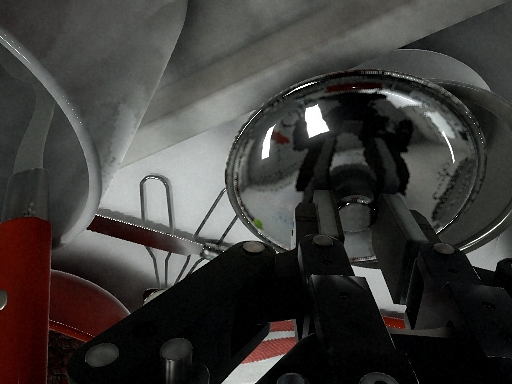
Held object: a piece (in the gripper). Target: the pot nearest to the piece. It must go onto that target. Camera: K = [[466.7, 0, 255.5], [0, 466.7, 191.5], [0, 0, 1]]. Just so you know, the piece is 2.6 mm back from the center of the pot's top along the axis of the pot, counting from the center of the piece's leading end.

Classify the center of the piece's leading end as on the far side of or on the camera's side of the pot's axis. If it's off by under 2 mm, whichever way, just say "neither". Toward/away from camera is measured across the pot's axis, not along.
camera's side
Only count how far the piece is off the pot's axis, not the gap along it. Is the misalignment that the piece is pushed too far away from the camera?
No
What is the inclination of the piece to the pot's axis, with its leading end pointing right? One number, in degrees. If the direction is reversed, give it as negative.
-1
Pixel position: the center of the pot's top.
x=401, y=193
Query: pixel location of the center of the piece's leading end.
x=350, y=181
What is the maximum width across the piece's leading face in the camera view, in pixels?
261 px
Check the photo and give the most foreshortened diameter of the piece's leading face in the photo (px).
191 px
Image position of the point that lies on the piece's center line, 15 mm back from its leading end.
x=354, y=209
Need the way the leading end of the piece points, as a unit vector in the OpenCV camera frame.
[0.06, -0.69, 0.72]
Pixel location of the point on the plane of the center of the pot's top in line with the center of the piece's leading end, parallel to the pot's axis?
x=350, y=176
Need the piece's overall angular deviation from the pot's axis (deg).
1°
